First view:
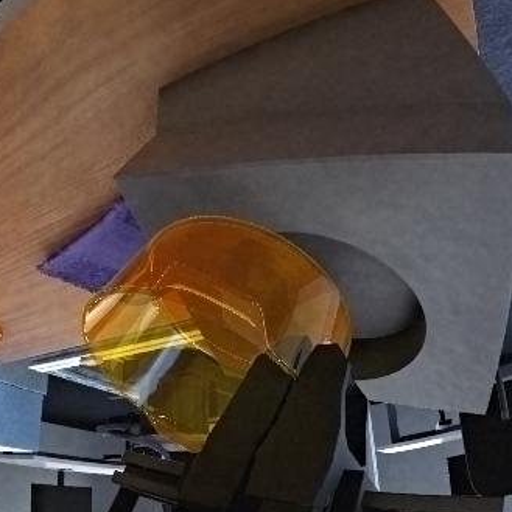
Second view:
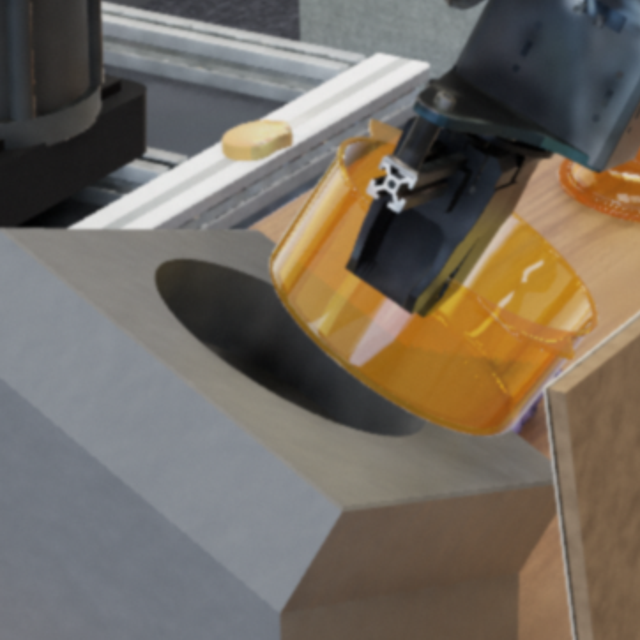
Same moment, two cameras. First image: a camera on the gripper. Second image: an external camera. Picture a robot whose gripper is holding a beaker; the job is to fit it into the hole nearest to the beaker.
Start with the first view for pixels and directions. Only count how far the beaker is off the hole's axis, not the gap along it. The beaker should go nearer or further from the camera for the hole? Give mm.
Further, 2.8 mm.

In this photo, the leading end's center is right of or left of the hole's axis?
left

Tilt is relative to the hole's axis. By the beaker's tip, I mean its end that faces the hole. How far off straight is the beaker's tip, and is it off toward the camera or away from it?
4°, away from the camera

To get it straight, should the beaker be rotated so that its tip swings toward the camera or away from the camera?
Toward the camera

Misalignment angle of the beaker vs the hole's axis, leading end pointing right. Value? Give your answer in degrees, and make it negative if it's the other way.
2

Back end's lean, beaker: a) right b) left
b

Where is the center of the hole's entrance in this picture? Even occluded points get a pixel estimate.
[315, 318]

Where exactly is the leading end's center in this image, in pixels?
[243, 307]

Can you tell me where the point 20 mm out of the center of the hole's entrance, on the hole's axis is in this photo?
[298, 361]

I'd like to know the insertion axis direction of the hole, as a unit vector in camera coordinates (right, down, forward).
[0.42, -0.69, 0.59]

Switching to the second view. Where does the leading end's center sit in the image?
[389, 344]

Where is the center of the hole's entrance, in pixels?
[291, 346]

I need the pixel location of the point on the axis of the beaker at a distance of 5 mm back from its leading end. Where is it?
[399, 330]

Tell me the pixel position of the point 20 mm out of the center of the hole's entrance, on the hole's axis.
[327, 285]

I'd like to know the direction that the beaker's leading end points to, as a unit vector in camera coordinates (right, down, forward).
[-0.56, 0.77, 0.31]

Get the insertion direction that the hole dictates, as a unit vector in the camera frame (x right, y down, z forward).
[-0.50, 0.82, 0.28]

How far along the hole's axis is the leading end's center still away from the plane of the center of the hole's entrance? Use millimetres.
10.7 mm

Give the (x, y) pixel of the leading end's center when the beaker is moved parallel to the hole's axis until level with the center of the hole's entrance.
[370, 376]

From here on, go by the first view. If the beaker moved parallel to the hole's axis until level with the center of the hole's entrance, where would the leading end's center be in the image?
[254, 286]

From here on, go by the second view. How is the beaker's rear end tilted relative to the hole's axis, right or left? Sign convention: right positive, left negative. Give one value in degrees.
5
